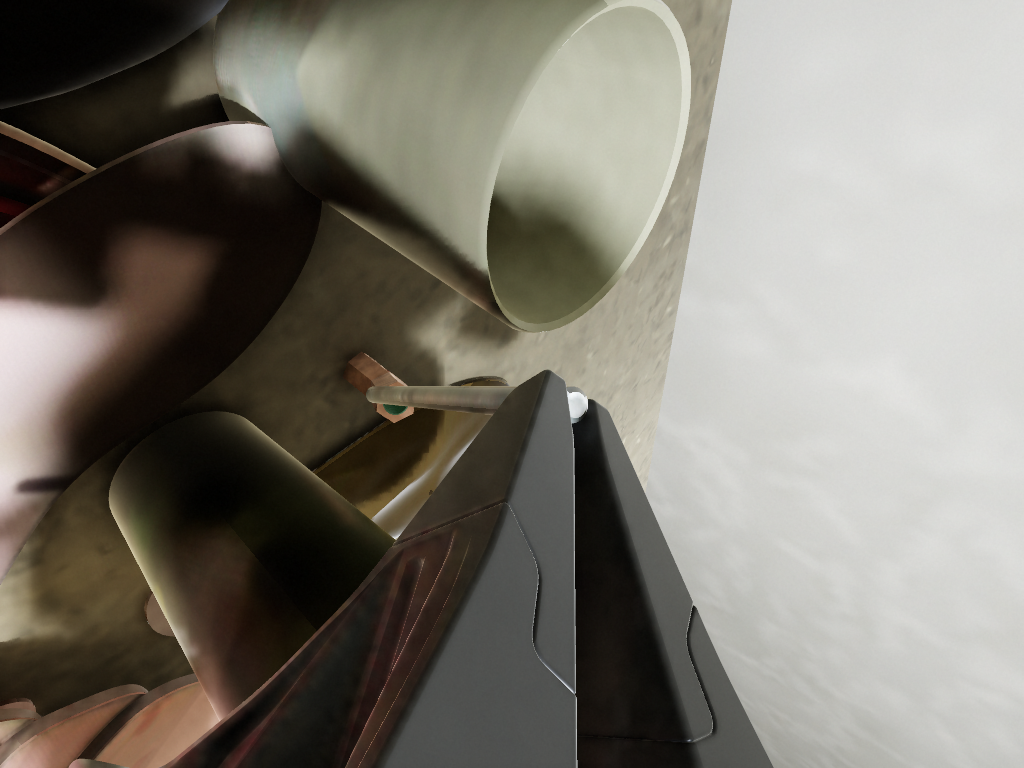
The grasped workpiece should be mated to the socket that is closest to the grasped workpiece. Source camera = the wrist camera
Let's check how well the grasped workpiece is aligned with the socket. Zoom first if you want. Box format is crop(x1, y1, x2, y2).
crop(320, 320, 440, 440)
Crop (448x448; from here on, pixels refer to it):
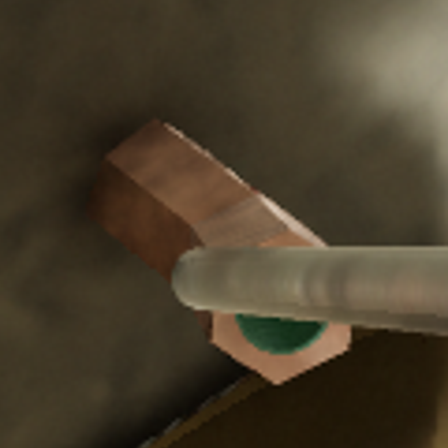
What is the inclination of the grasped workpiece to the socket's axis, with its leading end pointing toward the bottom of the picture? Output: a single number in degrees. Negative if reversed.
+7
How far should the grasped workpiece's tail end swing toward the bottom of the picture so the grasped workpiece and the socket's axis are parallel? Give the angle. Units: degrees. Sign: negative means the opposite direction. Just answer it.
+7
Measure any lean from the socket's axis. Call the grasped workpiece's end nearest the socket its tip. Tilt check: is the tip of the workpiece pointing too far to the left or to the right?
left
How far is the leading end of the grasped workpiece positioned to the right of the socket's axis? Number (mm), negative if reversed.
-8.4
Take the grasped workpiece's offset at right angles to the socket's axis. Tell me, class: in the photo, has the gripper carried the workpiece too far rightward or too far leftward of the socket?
It has carried it too far leftward.
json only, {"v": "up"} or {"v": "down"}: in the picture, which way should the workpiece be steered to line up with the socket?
{"v": "down"}
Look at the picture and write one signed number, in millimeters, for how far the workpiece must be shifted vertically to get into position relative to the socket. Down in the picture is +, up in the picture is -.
+3.7 mm
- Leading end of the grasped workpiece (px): (200, 278)
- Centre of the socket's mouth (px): (283, 307)
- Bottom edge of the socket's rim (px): (284, 350)
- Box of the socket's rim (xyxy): [239, 264, 327, 350]
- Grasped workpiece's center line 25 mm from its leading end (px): (267, 281)
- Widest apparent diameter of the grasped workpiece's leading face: 62 px
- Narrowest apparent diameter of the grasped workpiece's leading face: 60 px
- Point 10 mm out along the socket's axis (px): (295, 323)
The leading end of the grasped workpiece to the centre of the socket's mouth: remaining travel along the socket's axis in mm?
Unclear when looking along the axis: about 0 to 5 mm. A side view would settle it.
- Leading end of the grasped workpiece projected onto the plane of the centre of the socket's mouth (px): (198, 275)
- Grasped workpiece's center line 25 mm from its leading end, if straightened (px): (222, 317)
